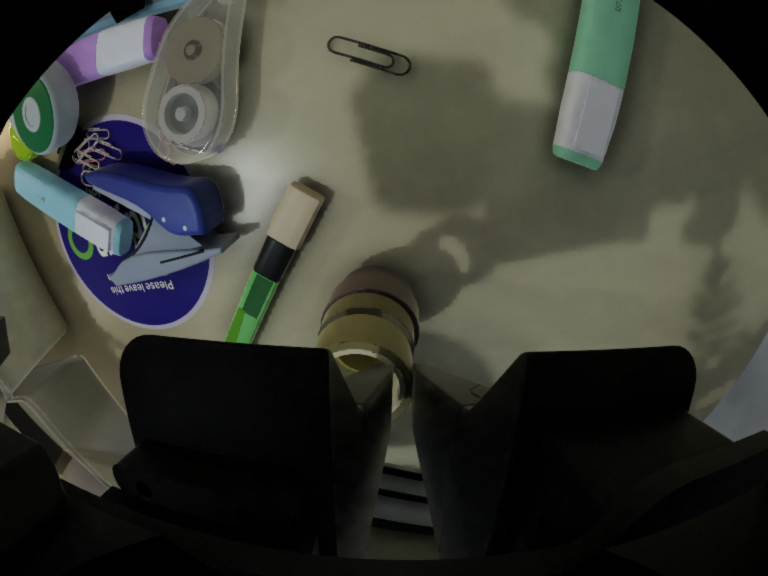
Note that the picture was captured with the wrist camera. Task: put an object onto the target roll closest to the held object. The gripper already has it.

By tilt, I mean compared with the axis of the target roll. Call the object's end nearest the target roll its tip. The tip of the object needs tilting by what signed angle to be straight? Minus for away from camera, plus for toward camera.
+7°
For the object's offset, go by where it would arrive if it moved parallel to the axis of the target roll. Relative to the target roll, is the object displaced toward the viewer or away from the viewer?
Toward the viewer
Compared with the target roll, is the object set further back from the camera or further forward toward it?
Further forward
